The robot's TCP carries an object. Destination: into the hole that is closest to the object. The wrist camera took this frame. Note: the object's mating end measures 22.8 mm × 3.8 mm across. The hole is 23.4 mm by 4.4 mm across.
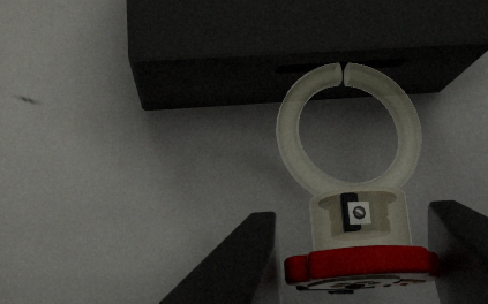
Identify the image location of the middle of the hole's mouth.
(341, 66)
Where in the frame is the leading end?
(341, 65)
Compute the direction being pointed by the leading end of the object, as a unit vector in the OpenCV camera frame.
[-0.07, -0.93, 0.36]
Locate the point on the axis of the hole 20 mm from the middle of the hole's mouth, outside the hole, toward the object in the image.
(356, 178)
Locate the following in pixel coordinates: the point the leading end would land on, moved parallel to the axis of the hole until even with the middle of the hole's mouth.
(339, 47)
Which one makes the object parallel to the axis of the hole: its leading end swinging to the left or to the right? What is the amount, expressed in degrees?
1° left
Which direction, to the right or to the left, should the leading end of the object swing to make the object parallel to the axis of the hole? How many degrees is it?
1° left
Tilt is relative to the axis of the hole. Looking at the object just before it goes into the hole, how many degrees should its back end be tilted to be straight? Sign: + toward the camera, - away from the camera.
-4°
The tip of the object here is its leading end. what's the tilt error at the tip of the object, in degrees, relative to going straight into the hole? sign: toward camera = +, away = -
-4°
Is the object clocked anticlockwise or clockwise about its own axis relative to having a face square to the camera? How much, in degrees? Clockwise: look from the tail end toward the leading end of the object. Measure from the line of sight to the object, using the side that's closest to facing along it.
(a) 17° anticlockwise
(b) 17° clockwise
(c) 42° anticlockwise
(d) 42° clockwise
b
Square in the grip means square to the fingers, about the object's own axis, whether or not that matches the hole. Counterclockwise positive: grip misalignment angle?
-12°
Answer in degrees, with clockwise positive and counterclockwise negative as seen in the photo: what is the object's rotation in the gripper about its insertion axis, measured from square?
+12°
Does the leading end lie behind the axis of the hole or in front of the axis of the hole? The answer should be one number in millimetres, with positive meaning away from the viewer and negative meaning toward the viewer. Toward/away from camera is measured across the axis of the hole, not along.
-10
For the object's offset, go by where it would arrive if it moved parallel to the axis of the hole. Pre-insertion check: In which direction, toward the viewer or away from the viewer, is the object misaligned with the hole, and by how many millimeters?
Toward the viewer, 10 mm
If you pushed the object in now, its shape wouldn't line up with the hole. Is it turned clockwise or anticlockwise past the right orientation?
It's turned clockwise past it.
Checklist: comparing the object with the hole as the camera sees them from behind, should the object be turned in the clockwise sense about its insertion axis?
No
